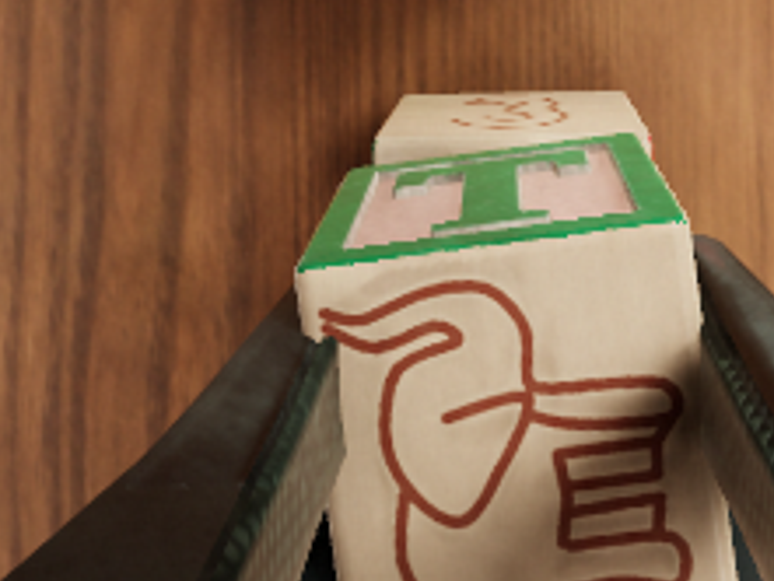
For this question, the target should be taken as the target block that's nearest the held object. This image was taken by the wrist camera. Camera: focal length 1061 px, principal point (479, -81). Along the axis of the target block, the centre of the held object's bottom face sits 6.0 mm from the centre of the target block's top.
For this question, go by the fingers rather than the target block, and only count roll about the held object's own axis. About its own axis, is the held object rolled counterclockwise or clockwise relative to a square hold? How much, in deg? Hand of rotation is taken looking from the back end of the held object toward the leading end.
counterclockwise, 5°
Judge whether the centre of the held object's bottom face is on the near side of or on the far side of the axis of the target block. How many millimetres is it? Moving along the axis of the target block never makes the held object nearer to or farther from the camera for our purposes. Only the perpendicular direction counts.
near side, 0.1 mm
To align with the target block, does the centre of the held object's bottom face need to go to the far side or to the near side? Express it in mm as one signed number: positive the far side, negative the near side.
0.1
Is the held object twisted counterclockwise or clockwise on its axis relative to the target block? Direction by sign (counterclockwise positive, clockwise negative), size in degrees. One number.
6
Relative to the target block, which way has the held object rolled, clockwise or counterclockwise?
counterclockwise
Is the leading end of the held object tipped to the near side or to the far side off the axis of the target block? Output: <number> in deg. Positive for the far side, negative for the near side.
-1
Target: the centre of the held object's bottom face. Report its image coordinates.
(511, 294)
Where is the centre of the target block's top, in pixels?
(514, 276)
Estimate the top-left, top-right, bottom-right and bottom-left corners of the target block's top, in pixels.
(369, 139), (654, 134), (661, 414), (376, 416)
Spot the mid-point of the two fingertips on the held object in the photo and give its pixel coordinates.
(511, 304)
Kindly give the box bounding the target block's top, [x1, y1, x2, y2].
[369, 134, 661, 416]
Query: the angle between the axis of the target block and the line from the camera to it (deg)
19°
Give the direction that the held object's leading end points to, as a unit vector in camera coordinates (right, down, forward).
[0.01, -0.02, 1.00]
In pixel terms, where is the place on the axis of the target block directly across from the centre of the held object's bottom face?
(514, 295)
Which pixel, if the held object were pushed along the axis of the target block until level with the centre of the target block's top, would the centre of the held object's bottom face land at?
(511, 274)
